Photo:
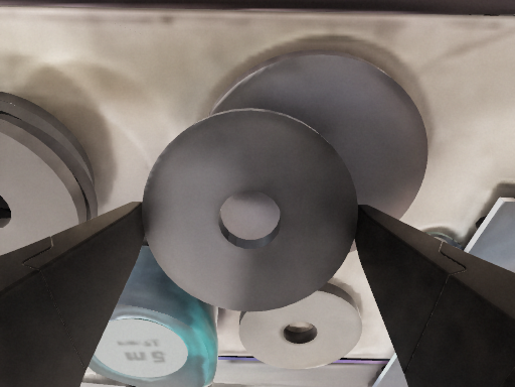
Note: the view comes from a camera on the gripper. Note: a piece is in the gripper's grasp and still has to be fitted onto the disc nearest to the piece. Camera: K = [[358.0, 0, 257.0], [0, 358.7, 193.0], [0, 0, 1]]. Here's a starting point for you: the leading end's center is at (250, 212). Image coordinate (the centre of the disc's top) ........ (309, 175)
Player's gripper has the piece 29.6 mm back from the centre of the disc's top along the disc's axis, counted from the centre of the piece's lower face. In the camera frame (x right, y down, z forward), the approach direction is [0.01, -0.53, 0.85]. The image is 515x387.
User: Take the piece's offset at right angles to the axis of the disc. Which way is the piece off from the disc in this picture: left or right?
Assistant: left
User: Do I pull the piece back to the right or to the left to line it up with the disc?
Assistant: right
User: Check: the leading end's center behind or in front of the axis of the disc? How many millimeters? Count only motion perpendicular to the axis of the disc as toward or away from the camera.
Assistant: 3.9 mm in front
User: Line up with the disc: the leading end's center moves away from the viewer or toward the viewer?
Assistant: away
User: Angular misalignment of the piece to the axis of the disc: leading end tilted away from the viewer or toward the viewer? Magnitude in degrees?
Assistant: 14° away
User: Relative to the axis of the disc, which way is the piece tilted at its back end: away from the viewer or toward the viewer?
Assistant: toward
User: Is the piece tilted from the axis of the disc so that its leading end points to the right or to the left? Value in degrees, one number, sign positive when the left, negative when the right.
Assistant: 2
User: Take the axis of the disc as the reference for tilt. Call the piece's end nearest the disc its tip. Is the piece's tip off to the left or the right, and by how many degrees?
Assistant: The left, 2°
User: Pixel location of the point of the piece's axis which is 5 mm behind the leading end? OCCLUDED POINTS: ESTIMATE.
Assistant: (250, 217)
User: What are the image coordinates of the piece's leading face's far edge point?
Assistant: (262, 299)
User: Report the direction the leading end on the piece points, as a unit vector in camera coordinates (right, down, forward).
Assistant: [0.00, -0.31, 0.95]
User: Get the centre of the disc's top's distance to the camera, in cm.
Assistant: 15.8 cm
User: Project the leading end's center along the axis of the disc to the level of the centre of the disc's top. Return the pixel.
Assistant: (252, 173)
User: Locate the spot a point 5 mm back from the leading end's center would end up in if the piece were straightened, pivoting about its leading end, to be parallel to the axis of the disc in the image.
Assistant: (250, 220)
